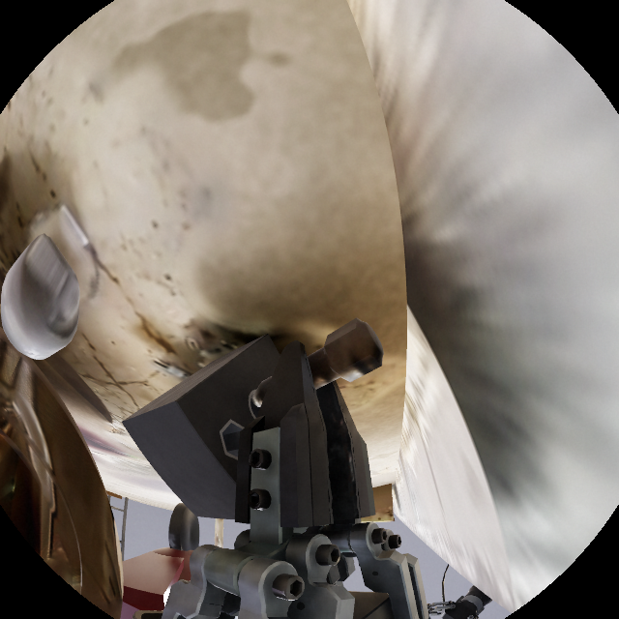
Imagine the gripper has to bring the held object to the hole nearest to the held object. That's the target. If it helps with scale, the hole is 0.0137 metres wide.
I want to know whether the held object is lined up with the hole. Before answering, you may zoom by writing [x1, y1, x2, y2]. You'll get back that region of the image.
[190, 290, 380, 480]
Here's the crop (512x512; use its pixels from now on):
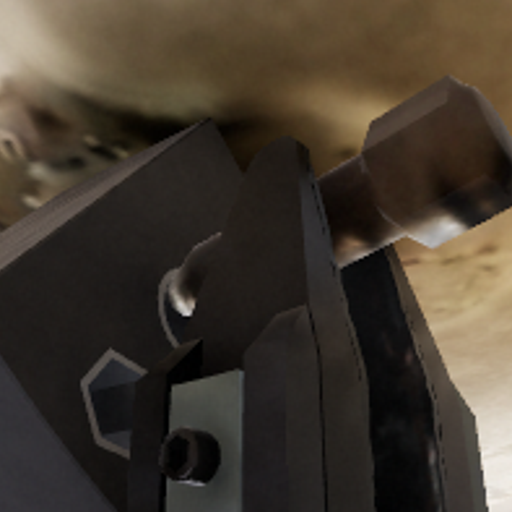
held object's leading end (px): (180, 299)
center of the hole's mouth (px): (192, 316)
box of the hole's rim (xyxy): [163, 276, 218, 357]
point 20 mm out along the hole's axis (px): (296, 279)
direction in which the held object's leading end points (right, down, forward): [-0.79, 0.52, 0.33]
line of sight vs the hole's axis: 55.0°
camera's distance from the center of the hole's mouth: 11.2 cm
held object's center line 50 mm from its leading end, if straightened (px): (490, 175)
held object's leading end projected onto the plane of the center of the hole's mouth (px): (165, 304)

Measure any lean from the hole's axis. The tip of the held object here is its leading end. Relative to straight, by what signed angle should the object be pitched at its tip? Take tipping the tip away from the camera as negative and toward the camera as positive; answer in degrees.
+5.1°

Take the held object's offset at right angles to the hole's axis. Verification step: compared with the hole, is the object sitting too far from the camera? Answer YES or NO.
NO

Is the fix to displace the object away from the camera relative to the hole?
Yes

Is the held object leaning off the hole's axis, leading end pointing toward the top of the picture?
no

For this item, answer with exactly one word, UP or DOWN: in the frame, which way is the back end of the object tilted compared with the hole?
UP
